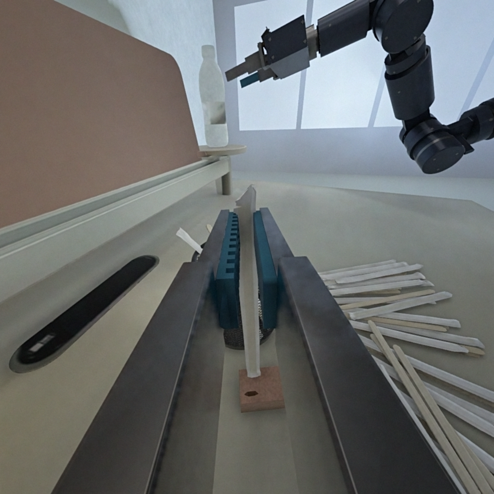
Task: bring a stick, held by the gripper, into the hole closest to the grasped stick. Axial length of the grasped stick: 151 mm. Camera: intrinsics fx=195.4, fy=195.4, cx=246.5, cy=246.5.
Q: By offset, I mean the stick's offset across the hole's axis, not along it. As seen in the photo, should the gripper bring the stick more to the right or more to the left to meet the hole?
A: It should bring it more to the left.

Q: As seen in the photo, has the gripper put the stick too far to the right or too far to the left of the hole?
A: It has put it too far to the right.

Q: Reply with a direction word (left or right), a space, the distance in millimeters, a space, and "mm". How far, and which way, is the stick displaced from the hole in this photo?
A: right 2.5 mm

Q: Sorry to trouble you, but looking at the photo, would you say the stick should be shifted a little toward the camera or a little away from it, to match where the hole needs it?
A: toward

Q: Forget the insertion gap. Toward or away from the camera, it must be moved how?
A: Toward the camera

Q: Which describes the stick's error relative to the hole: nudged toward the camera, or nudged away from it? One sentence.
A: It's nudged away from the camera.
